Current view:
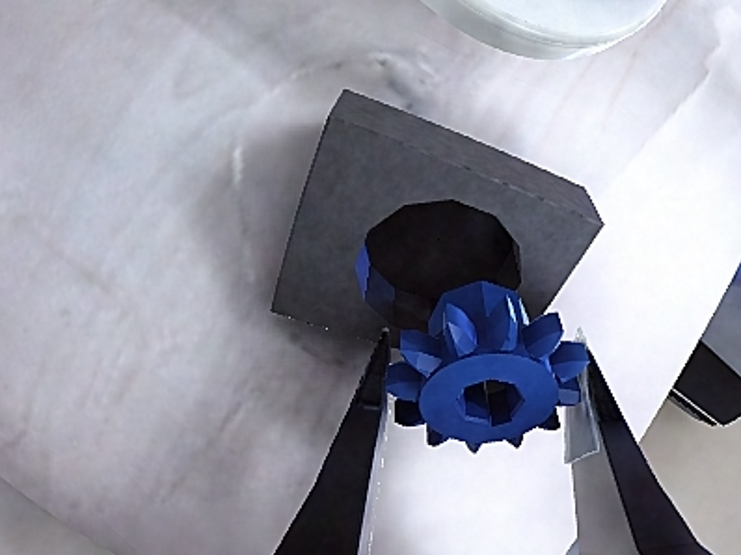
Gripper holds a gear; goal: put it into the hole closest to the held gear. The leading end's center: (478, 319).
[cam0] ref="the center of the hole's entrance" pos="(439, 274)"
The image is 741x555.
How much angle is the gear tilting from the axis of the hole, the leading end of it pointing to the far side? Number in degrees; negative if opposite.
-1
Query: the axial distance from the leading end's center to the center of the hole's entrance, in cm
0.6 cm
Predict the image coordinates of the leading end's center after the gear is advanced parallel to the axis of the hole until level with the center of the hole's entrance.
(476, 305)
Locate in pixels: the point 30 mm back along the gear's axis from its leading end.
(489, 403)
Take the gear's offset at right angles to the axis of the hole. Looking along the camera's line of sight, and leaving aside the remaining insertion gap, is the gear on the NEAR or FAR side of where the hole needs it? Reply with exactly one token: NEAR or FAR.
FAR
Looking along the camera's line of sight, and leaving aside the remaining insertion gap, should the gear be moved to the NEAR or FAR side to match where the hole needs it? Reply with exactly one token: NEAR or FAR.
NEAR
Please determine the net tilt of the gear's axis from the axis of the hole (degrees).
1 degree
